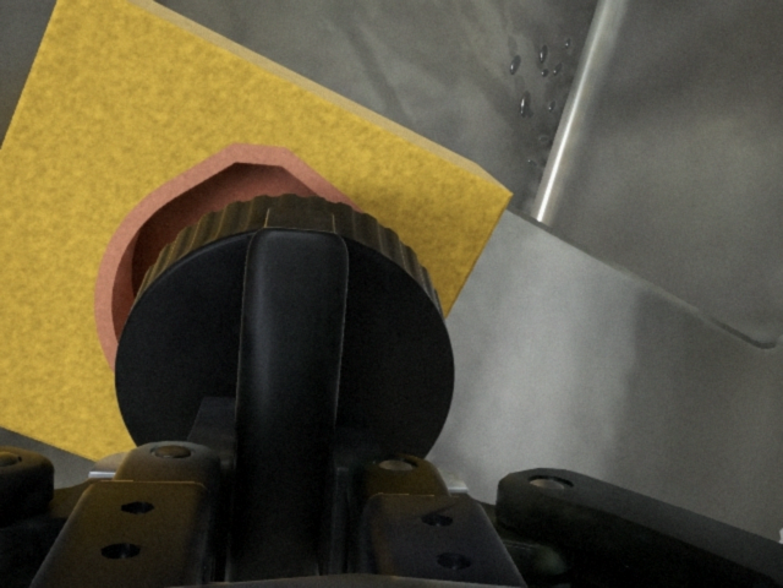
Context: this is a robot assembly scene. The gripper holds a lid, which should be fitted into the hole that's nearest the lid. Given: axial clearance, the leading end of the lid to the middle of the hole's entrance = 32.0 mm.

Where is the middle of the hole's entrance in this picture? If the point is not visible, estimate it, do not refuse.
(250, 311)

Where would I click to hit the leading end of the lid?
(290, 341)

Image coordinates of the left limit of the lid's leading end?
(131, 329)

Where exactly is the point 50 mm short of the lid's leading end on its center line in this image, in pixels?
(282, 474)

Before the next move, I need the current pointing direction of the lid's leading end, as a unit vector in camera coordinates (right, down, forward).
[-0.08, -0.41, 0.91]

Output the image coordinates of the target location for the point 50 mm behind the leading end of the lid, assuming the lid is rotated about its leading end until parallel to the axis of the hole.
(289, 447)

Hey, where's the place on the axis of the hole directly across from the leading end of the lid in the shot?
(243, 358)

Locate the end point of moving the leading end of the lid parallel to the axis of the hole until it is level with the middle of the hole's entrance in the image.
(290, 296)

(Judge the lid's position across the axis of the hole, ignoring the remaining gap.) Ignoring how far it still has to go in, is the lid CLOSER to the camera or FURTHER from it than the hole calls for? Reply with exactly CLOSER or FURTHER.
CLOSER

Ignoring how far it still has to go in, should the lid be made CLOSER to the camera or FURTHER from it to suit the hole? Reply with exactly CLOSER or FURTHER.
FURTHER

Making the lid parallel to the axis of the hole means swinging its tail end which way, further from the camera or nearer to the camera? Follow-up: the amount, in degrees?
Nearer, 6 degrees

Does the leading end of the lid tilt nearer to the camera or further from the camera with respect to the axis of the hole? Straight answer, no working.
Nearer

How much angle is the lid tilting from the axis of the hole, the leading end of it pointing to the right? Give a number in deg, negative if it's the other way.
1

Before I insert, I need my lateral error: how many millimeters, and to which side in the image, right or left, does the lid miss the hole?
10.0 mm, right

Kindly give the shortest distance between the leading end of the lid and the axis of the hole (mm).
11.2 mm
